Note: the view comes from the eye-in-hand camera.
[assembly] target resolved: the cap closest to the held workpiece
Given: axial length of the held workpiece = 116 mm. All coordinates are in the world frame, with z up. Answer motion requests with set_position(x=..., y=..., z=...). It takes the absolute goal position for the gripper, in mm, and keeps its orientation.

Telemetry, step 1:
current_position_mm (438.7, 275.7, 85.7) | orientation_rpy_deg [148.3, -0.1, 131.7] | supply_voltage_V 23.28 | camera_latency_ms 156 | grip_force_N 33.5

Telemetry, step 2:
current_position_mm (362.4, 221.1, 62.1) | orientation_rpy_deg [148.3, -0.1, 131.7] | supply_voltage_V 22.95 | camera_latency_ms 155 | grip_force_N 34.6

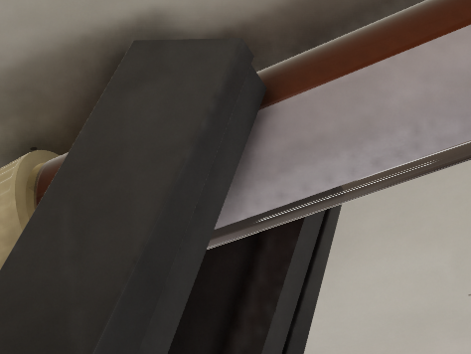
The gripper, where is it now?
(362.4, 221.1, 62.1)
